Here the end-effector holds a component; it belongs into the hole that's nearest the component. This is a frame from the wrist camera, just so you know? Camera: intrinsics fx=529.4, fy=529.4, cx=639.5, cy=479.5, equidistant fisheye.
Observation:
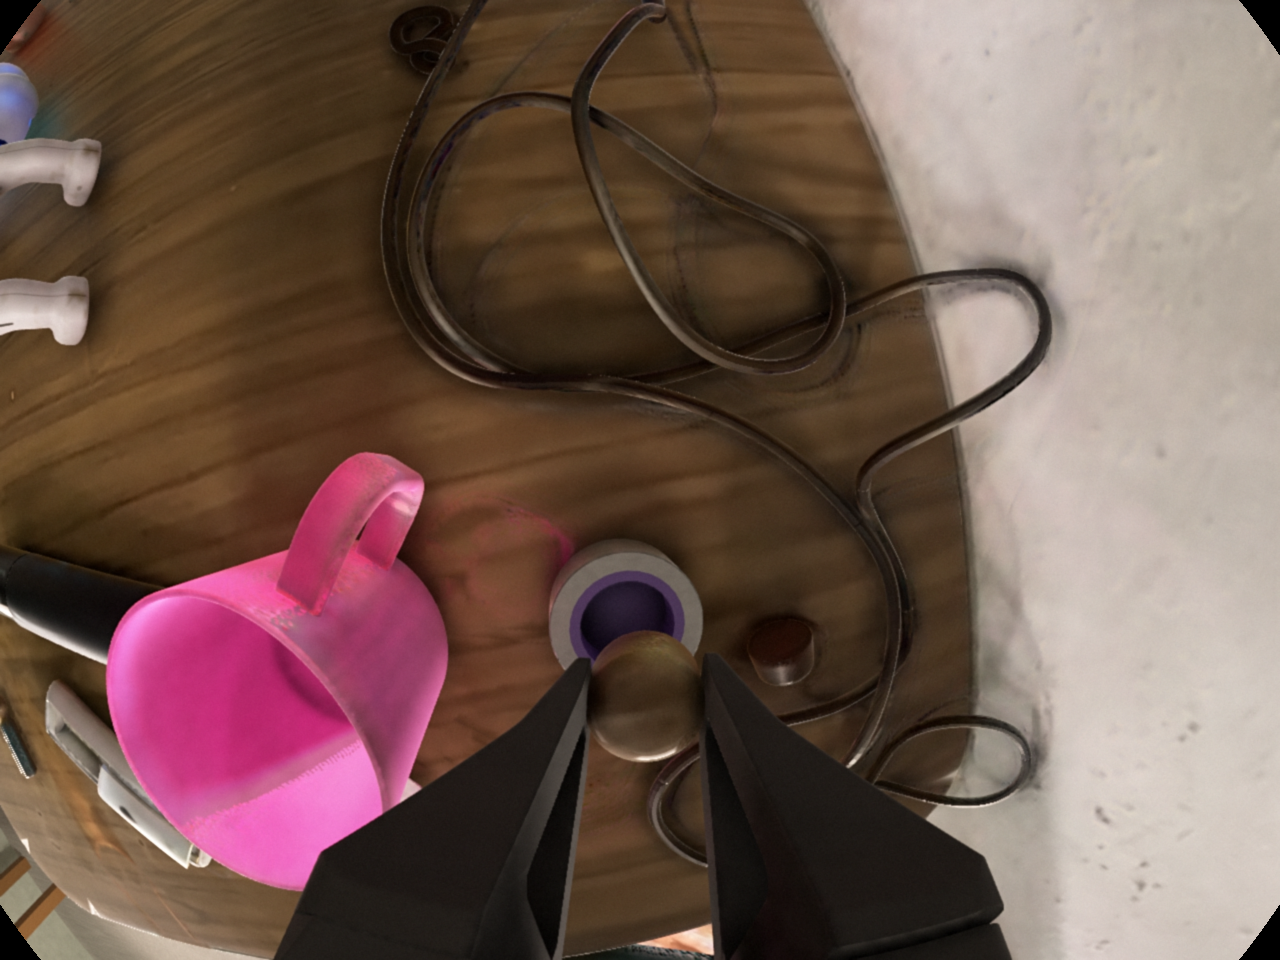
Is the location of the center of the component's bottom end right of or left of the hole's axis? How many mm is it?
Left, 1.3 mm
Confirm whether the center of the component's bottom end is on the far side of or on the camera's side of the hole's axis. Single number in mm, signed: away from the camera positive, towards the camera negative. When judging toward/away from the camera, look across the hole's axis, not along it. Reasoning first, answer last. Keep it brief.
Leading end at (644,682), hole at (627,627)
Gap along the axis ≈ 48.0 mm
Pushed straight in, it lands at (620,620)
Its miss has a component of 9.2 px towards the camera
Scale that way ≈ 2.87 px/mm
Offset = 9.2 / 2.87 = 3.2 mm
=> -3.2
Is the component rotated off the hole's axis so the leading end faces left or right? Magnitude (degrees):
Right, 6°
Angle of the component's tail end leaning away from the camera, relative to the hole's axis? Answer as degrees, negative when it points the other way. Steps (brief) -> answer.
Leading end at (644,682)
20 mm back along its center line: (644,710)
If it were straight, that would be at (660,722)
The difference has a component of 15.2 px towards the camera
At about 4.13 px/mm, that's 15.2 / 4.13 = 3.7 mm
Its tail end leans asin(3.7 / 20) = 11° that way, so its leading end points away from the camera
=> -11
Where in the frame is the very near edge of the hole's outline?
(610,584)
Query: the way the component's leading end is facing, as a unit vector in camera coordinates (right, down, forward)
[0.01, 0.08, 1.00]
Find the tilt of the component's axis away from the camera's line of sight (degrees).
17°
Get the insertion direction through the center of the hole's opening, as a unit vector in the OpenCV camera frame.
[-0.15, -0.06, 0.99]
